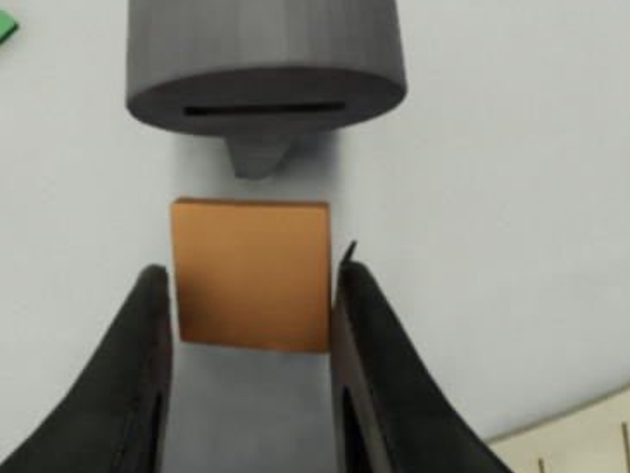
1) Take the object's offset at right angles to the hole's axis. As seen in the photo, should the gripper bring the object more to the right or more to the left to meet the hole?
It should bring it more to the right.
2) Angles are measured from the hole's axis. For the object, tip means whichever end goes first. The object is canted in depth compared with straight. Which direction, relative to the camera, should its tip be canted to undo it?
Away from the camera
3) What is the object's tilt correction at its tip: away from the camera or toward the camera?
The tip needs 22.2° away from the camera.
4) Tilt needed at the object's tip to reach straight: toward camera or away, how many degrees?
Away, 22.2°
